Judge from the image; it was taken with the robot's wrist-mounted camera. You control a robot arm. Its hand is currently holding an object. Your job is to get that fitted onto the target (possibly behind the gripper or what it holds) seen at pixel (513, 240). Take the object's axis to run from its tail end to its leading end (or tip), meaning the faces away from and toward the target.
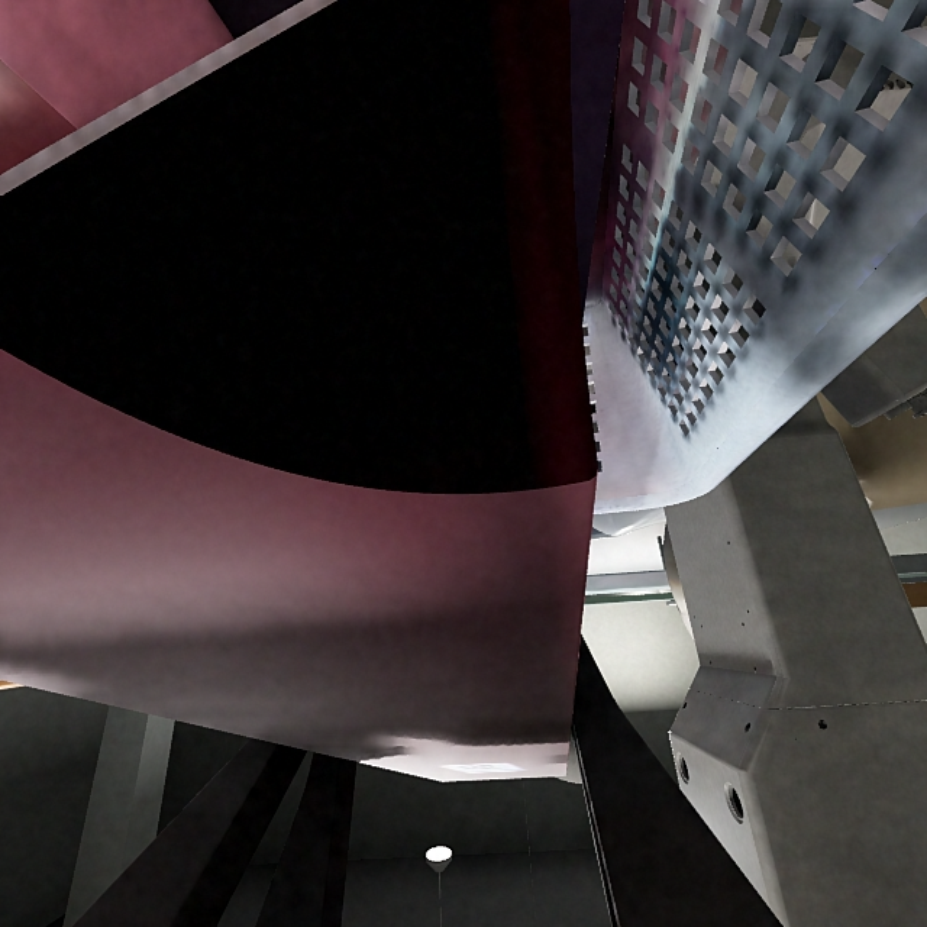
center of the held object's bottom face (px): (447, 529)
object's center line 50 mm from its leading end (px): (448, 721)
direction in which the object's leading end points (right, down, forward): [-0.03, -0.78, 0.62]
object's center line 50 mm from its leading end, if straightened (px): (455, 720)
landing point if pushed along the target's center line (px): (437, 291)

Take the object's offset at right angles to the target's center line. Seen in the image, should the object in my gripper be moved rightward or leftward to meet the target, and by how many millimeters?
Rightward, 28 mm

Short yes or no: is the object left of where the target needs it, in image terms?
Yes

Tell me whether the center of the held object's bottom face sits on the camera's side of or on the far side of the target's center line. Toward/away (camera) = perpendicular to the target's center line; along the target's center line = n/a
far side

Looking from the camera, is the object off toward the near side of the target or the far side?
Far side

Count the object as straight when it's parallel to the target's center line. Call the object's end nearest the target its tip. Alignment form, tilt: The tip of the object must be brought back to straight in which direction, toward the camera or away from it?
The tip must be brought back 17° toward the camera.

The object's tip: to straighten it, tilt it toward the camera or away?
Toward, by 17°.
